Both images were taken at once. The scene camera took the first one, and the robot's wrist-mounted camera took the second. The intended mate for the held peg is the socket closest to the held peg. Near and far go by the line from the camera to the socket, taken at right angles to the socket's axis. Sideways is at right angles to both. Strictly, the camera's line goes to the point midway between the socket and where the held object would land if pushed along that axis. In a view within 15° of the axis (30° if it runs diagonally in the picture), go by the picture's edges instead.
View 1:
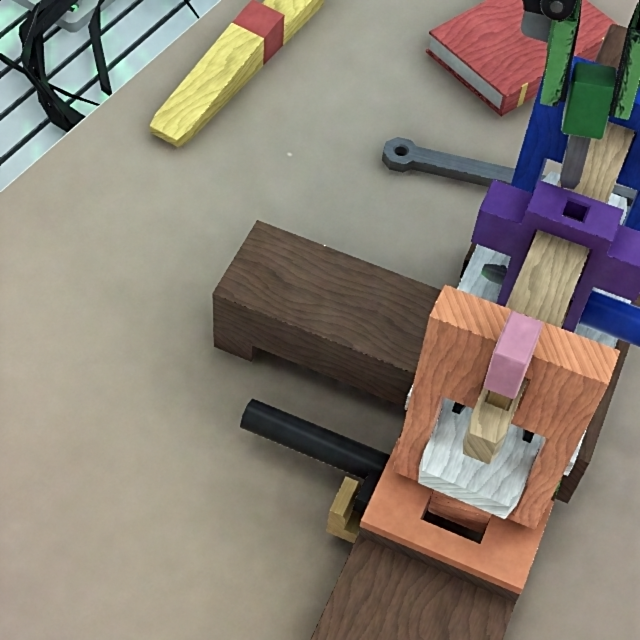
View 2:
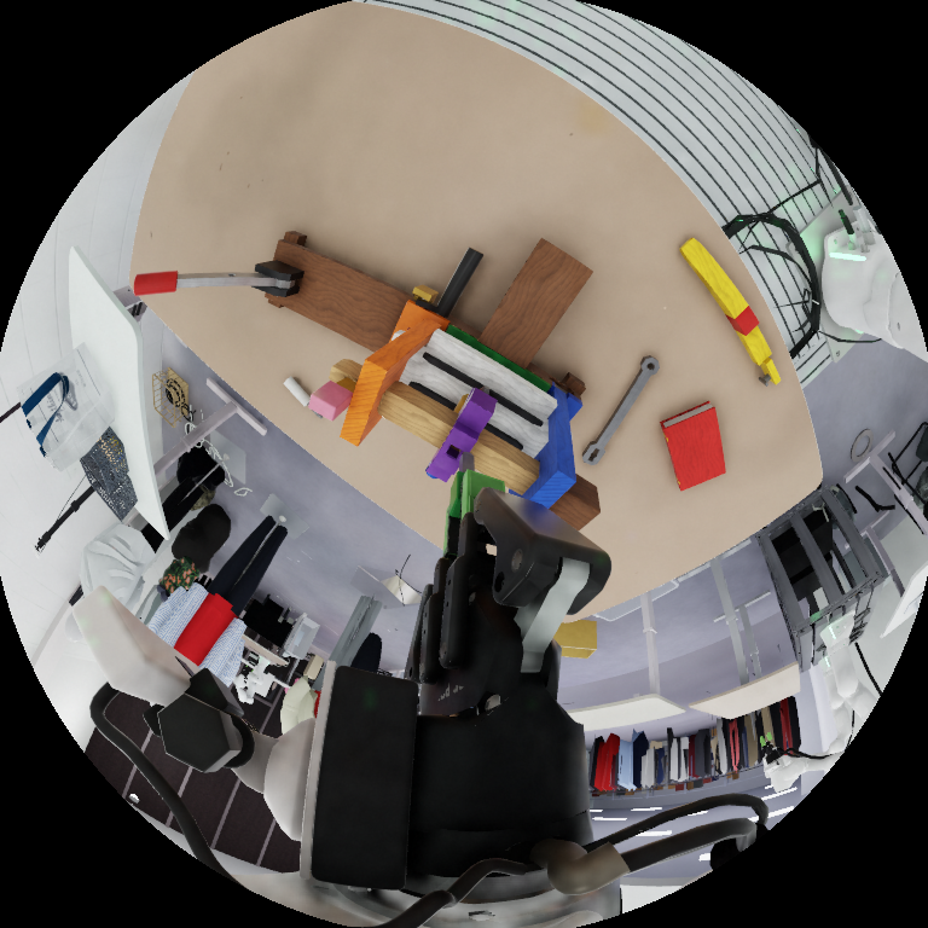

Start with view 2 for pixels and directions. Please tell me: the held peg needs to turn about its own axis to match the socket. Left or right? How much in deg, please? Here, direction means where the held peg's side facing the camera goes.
Right, 10.6°

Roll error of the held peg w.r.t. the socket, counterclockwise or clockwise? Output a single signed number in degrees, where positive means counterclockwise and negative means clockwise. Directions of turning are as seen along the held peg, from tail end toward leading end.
10.6

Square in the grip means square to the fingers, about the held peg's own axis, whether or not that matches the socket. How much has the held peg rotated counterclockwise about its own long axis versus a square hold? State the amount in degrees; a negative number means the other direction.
5.3

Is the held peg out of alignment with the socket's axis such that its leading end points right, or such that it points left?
Left

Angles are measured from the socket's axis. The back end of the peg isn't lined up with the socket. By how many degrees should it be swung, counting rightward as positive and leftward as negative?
-11.2°

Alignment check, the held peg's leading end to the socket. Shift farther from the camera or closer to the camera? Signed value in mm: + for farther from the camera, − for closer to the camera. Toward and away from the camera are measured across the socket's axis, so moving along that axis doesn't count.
4.7

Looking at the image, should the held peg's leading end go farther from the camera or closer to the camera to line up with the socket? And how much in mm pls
Farther, 4.7 mm
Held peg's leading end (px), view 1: [568, 185]
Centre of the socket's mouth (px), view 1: [575, 209]
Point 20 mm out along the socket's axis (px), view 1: [587, 176]
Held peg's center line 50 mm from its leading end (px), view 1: [594, 78]
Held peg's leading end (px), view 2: [466, 454]
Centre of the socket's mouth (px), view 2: [453, 452]
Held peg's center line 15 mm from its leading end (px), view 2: [466, 468]
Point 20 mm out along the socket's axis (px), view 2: [446, 470]
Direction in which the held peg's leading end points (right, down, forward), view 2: [0.01, -0.61, 0.80]
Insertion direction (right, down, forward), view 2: [0.21, -0.59, 0.78]
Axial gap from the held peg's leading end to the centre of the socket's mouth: 3.6 mm
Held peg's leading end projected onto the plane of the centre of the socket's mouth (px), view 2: [467, 451]
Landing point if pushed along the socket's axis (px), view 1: [565, 191]

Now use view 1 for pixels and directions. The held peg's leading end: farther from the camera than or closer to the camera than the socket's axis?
Farther
